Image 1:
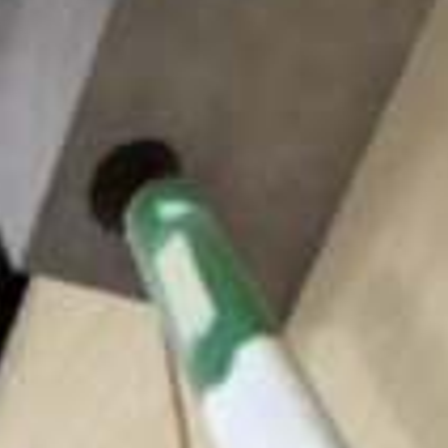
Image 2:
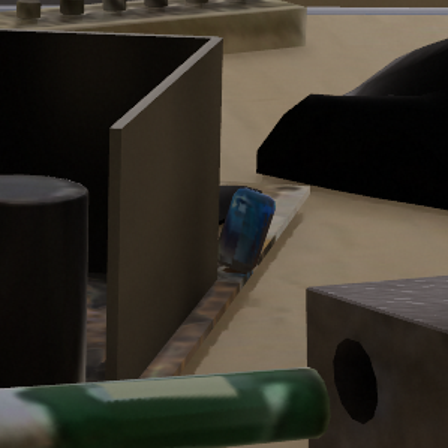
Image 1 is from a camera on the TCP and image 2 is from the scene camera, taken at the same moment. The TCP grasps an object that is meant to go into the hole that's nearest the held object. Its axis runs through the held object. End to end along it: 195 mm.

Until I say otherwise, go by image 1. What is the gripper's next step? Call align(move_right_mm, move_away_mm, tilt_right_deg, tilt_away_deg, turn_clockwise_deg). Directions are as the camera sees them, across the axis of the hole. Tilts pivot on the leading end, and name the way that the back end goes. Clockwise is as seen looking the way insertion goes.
align(-1.6, -1.6, 0, 2, 0)
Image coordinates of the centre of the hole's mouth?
[134, 186]
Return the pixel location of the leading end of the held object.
[163, 216]
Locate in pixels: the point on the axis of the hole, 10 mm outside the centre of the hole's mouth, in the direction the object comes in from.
[154, 227]
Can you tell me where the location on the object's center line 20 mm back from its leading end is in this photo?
[205, 298]
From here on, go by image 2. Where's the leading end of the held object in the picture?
[313, 402]
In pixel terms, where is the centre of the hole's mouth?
[355, 380]
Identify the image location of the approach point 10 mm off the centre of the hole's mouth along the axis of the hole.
[285, 387]
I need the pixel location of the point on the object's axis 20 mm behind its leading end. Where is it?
[171, 414]
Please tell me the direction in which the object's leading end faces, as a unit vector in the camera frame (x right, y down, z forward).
[0.88, -0.04, 0.47]
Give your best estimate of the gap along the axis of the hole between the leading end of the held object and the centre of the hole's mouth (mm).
5.9 mm
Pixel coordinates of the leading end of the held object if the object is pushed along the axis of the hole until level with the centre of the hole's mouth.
[355, 398]
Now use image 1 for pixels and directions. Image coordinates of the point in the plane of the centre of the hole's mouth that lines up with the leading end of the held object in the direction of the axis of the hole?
[151, 192]
